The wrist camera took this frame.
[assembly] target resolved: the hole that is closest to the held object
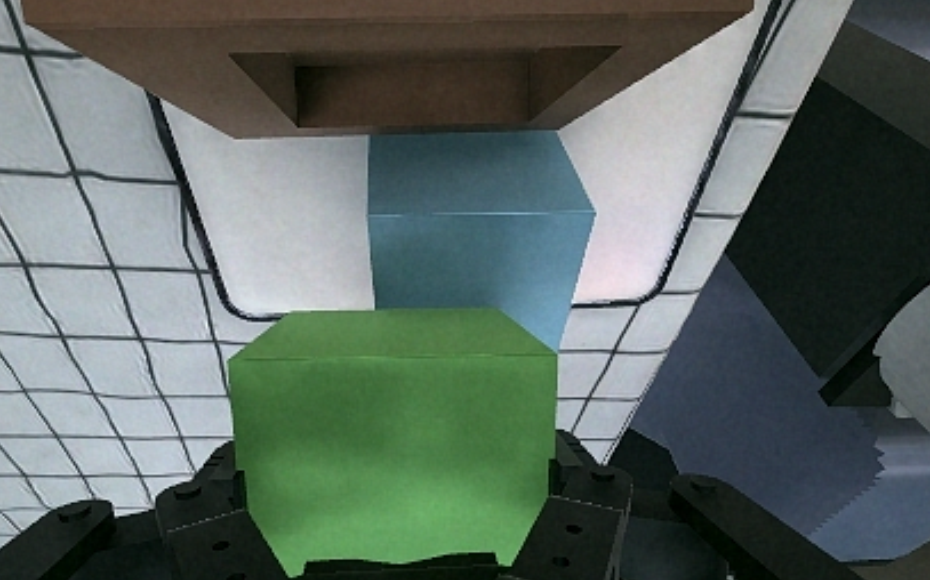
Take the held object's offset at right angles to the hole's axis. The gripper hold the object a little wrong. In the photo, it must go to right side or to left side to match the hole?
Right side
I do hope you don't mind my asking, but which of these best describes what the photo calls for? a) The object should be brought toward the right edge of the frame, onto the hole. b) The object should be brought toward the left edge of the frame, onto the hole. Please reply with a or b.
a
